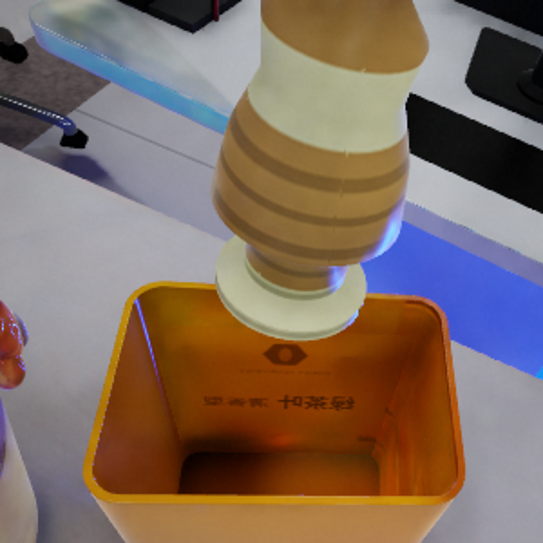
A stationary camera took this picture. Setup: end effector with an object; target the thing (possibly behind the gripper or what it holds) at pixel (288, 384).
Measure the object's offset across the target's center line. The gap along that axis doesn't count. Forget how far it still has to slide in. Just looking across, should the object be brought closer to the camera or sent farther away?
closer
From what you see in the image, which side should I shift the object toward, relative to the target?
The right
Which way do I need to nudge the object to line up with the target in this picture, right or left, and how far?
Right, 0.7 mm
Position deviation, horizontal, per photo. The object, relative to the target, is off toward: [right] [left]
Left
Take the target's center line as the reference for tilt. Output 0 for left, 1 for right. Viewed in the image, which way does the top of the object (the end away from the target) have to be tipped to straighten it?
0
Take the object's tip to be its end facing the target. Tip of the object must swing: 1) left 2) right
2
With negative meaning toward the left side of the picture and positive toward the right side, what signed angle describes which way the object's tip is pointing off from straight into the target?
-6°
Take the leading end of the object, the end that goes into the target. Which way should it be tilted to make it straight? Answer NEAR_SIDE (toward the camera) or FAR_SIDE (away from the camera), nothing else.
FAR_SIDE
